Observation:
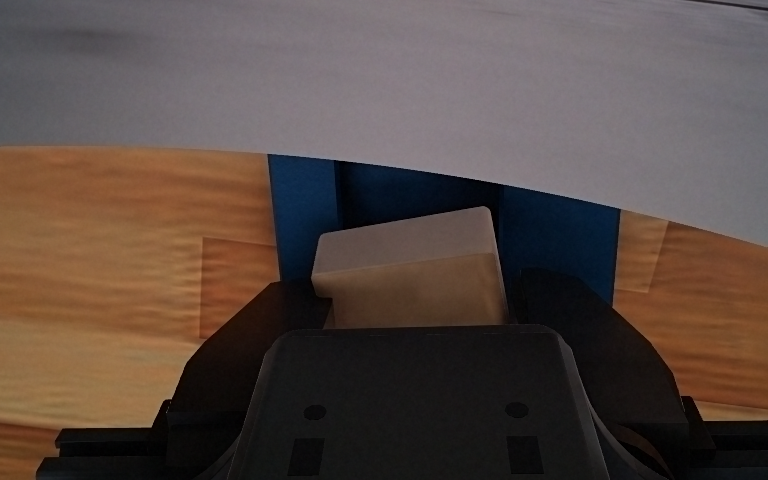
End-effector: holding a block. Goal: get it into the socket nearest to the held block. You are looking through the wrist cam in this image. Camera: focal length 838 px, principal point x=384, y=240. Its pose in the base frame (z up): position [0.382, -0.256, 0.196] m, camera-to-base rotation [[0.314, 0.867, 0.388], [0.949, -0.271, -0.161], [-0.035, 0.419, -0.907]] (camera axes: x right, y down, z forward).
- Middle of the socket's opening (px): x=419, y=202
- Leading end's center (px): x=419, y=288
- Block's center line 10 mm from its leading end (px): x=419, y=322
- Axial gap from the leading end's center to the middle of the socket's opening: 15 mm
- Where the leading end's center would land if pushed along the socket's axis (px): x=419, y=252
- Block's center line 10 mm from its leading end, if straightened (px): x=419, y=316
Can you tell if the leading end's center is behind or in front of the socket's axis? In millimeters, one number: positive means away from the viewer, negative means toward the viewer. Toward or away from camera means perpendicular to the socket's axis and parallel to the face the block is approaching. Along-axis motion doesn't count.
10
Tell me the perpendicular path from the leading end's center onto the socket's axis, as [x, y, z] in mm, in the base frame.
[-9.9, 3.3, 0.0]
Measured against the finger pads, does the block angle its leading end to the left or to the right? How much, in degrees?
Right, 0.3°
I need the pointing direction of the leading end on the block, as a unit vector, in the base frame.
[-0.11, 0.04, -0.99]
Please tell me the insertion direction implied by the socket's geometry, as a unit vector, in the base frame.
[0.00, 0.00, -1.00]
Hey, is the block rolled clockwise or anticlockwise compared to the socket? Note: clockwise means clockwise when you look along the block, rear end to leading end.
Anticlockwise
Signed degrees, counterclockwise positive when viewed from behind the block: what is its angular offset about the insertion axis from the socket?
+10.1
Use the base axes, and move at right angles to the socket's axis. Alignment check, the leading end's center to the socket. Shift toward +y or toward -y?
+y
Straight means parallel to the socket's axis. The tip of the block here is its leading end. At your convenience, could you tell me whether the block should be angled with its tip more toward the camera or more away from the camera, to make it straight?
Away
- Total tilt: 6.9°
